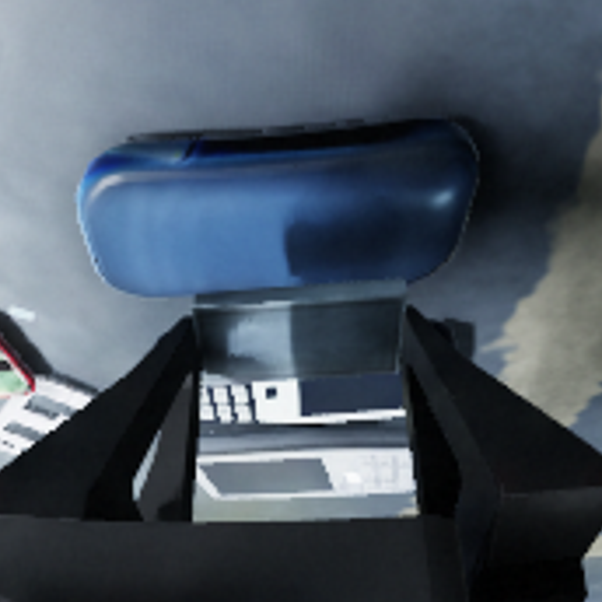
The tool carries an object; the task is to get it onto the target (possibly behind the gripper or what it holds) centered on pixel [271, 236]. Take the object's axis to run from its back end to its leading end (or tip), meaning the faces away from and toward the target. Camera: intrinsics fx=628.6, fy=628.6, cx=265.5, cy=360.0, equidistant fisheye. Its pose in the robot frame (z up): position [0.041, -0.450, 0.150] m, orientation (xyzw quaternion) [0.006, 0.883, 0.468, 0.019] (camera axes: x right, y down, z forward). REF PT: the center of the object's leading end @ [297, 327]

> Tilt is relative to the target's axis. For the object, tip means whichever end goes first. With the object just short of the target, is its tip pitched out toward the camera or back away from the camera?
Back away from the camera
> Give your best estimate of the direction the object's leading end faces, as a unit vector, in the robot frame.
[0.00, 0.11, -0.99]
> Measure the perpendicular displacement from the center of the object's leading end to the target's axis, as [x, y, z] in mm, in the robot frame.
[7.2, -0.5, 0.0]
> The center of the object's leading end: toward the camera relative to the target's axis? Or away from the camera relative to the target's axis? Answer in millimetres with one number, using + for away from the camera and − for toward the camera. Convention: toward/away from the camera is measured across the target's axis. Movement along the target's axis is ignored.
0
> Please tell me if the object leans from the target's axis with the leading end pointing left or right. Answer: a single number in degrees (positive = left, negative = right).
+0.2
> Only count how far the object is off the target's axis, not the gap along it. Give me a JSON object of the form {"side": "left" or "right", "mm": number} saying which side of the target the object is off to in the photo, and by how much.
{"side": "right", "mm": 7}
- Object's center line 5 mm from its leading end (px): [297, 342]
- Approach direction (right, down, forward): [0.03, -0.83, 0.56]
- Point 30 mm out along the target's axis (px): [269, 320]
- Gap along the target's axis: 32 mm
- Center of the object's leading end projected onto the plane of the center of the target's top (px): [297, 238]
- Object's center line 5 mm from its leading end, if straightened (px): [297, 343]
